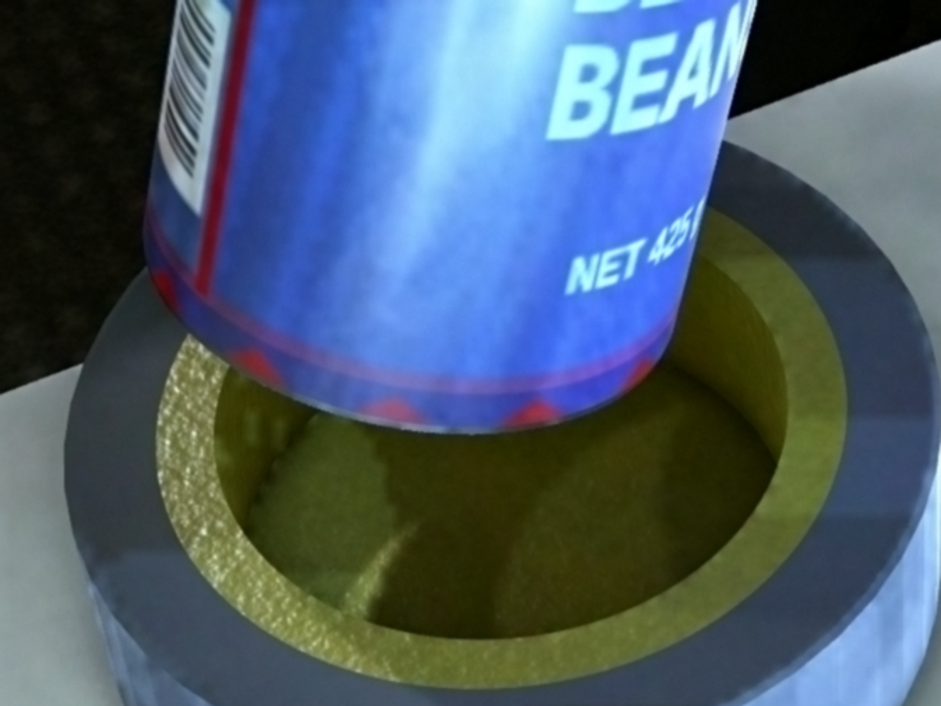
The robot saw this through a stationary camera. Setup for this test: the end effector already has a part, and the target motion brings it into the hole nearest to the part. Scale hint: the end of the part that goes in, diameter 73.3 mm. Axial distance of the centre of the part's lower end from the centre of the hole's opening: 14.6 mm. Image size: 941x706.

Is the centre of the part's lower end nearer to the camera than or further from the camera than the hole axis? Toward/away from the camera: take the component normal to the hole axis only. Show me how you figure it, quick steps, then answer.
Bottom at (410, 272), hole at (499, 410)
Gap along the axis ≈ 14.6 mm
Pushed straight in, it lands at (420, 344)
Its miss has a component of 76.0 px further from the camera
Scale that way ≈ 5.38 px/mm
Offset = 76.0 / 5.38 = 14.1 mm
=> further
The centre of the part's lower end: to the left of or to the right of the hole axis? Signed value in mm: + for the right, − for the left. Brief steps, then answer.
Bottom at (410, 272), hole at (499, 410)
Gap along the axis ≈ 14.6 mm
Pushed straight in, it lands at (420, 344)
Its miss has a component of 69.0 px to the left
Scale that way ≈ 7.25 px/mm
Offset = 69.0 / 7.25 = 9.5 mm
=> -9.5
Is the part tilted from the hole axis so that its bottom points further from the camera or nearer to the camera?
nearer
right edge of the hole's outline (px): (784, 370)
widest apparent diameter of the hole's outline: 575 px
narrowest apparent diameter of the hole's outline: 431 px
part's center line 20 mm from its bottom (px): (434, 150)
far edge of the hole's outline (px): (469, 207)
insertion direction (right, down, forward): [0.08, 0.66, 0.75]
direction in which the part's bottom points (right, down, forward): [-0.18, 0.79, 0.58]
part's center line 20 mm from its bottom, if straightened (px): (394, 169)
